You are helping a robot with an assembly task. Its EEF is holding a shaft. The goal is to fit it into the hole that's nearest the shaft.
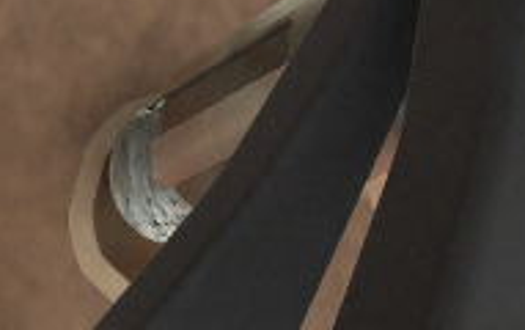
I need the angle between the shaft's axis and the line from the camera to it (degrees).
28 degrees
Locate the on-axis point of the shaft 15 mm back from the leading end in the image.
(229, 141)
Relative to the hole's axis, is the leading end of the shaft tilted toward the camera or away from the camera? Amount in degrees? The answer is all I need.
Toward, 11 degrees
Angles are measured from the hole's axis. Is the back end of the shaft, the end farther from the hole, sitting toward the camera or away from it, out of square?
Away from it
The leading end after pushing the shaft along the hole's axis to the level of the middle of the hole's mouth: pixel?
(165, 174)
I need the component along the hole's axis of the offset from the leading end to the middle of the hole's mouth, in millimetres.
2 mm
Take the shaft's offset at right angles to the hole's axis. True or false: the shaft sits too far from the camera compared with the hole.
False
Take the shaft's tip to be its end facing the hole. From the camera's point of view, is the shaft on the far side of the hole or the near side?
The near side
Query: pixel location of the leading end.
(170, 171)
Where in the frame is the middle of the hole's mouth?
(183, 199)
